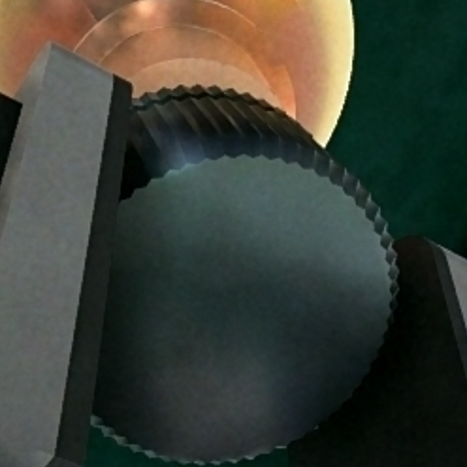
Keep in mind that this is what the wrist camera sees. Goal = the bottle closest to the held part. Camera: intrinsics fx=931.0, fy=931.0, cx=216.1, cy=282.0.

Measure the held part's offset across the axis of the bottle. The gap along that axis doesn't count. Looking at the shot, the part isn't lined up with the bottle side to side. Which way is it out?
Left
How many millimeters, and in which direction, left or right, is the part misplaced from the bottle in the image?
1.8 mm, left
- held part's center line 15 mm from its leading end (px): (226, 308)
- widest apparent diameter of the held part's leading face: 317 px
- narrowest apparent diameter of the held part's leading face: 289 px
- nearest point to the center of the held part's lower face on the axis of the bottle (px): (209, 237)
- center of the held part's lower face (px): (190, 242)
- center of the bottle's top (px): (190, 168)
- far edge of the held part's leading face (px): (225, 372)
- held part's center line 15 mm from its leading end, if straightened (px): (209, 322)
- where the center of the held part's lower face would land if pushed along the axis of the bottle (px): (174, 172)
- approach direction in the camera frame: [-0.13, -0.47, 0.87]
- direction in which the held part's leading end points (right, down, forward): [-0.22, -0.40, 0.89]
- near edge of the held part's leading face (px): (150, 90)
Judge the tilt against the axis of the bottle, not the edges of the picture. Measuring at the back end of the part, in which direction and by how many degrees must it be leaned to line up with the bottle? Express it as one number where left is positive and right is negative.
+6°
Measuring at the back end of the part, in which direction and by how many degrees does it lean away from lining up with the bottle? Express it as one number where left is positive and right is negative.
-6°
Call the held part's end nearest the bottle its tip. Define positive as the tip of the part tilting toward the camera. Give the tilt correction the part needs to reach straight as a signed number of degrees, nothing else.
3
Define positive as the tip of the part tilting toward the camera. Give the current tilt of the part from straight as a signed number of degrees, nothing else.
-3
